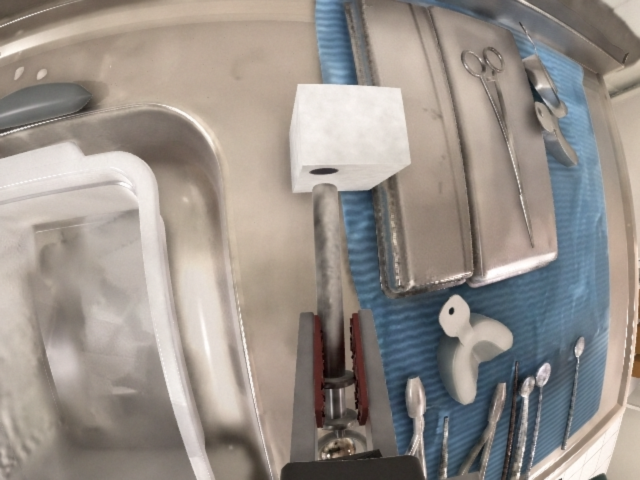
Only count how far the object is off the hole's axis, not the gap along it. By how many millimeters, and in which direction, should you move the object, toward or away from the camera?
8.2 mm away from the camera

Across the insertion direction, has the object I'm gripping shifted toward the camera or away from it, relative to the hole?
It has shifted toward the camera.

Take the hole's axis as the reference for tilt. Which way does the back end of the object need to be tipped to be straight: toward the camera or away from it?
The back end needs to be tipped away from the camera.
